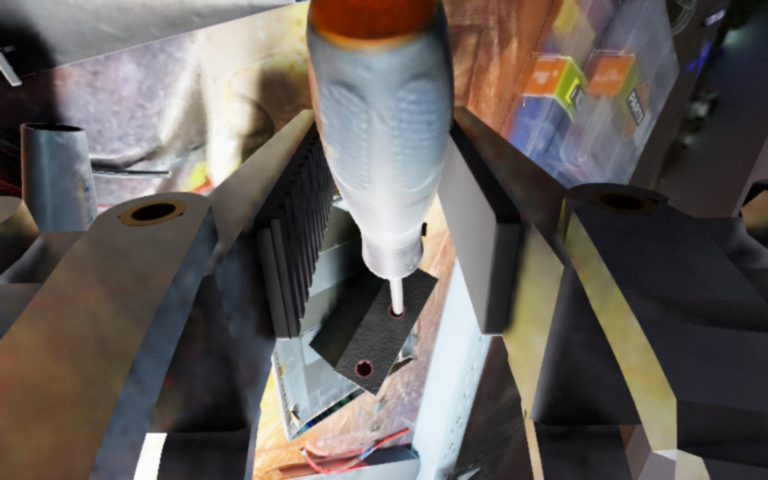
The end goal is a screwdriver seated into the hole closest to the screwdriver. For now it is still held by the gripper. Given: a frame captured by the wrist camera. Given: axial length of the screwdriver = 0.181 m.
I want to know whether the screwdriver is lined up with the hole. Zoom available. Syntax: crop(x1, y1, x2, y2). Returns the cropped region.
crop(330, 270, 430, 370)
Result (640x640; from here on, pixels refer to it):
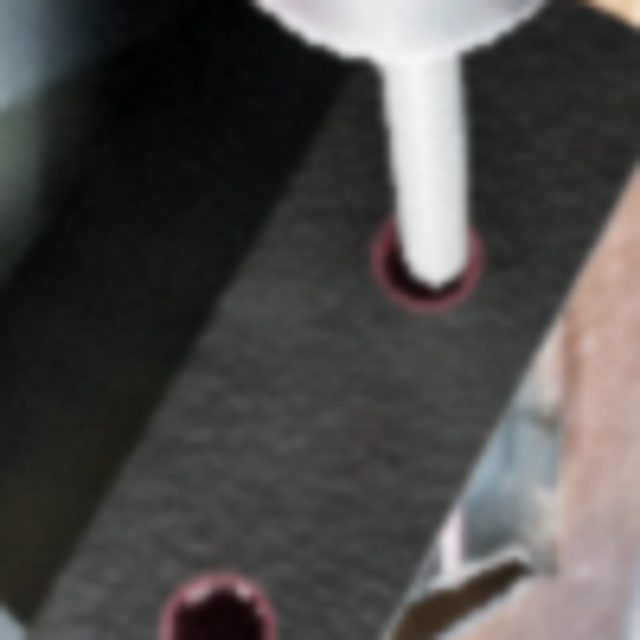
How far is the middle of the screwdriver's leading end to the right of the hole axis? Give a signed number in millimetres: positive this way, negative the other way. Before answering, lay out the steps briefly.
Leading end at (437, 276), hole at (427, 256)
Gap along the axis ≈ 2.5 mm
Pushed straight in, it lands at (436, 280)
Its miss has a component of 8.9 px to the right
Scale that way ≈ 11.38 px/mm
Offset = 8.9 / 11.38 = 0.8 mm
So: 0.8
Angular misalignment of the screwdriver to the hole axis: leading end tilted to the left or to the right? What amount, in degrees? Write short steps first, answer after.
Leading end at (437, 276)
50 mm back along its center line: (429, 69)
If it were straight, that would be at (473, 161)
The difference has a component of 42.6 px to the left
At about 14.42 px/mm, that's 42.6 / 14.42 = 3.0 mm
Its back end leans asin(3.0 / 50) = 3° that way, so its leading end points to the right
So: Right, 3°
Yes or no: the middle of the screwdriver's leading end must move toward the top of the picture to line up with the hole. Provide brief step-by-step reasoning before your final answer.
Leading end at (437, 276), hole at (427, 256)
Gap along the axis ≈ 2.5 mm
Pushed straight in, it lands at (436, 280)
Its miss has a component of 24.1 px toward the bottom of the picture
Scale that way ≈ 11.41 px/mm
Offset = 24.1 / 11.41 = 2.1 mm
So: Yes
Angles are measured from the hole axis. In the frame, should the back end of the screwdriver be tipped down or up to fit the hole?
down
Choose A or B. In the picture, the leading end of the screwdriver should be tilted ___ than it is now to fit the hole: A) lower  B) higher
B
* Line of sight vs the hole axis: 10°
